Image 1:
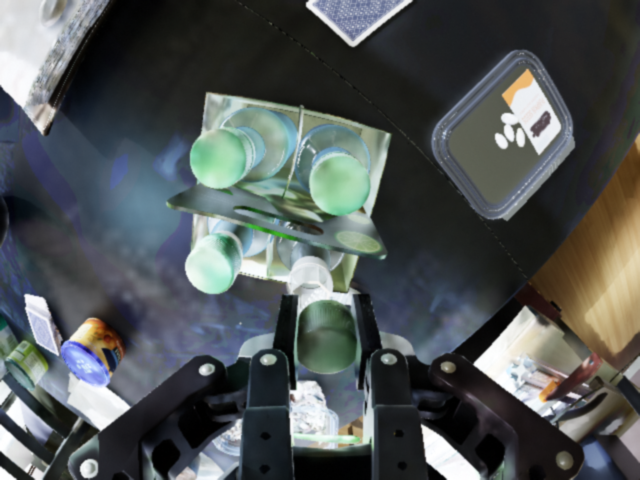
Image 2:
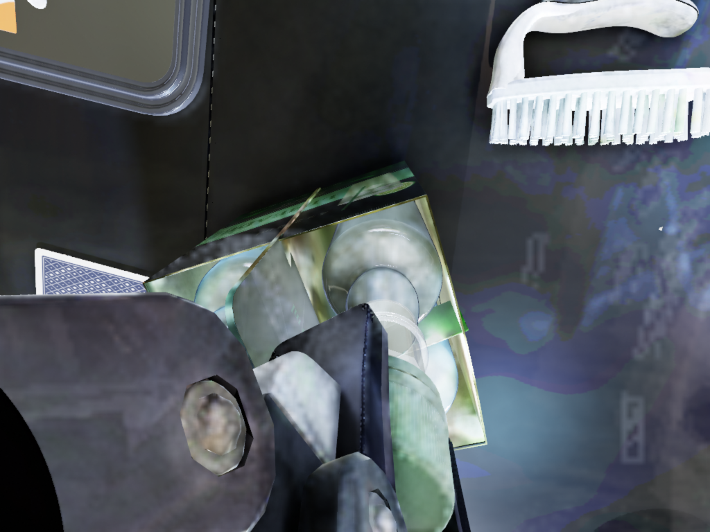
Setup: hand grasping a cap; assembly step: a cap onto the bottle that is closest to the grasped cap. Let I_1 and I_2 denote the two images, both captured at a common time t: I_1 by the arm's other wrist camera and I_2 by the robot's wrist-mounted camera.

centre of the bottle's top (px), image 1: x=309, y=298
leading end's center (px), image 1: x=326, y=323
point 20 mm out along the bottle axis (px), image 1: x=308, y=323
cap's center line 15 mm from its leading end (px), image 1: x=326, y=344
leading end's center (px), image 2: x=376, y=406
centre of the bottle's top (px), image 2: x=383, y=384
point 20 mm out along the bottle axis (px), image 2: x=385, y=449
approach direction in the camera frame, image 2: [0.05, -0.36, 0.93]
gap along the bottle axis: 17.0 mm
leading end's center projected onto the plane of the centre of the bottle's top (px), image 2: x=376, y=356
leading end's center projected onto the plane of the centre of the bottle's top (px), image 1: x=325, y=302

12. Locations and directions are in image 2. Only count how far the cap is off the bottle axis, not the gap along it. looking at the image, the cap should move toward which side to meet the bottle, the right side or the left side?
the right side

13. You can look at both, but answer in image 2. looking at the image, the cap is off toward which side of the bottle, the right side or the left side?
the left side

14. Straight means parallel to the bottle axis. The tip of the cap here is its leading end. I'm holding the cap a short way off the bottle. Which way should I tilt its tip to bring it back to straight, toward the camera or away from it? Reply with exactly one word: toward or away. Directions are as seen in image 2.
away

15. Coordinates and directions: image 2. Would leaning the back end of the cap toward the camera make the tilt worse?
No

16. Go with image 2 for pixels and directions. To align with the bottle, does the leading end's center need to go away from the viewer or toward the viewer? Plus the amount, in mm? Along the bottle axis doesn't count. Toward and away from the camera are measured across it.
7.9 mm away

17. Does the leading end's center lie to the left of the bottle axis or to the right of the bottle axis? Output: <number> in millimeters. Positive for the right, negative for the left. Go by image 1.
7.7

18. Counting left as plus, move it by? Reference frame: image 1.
7.7 mm
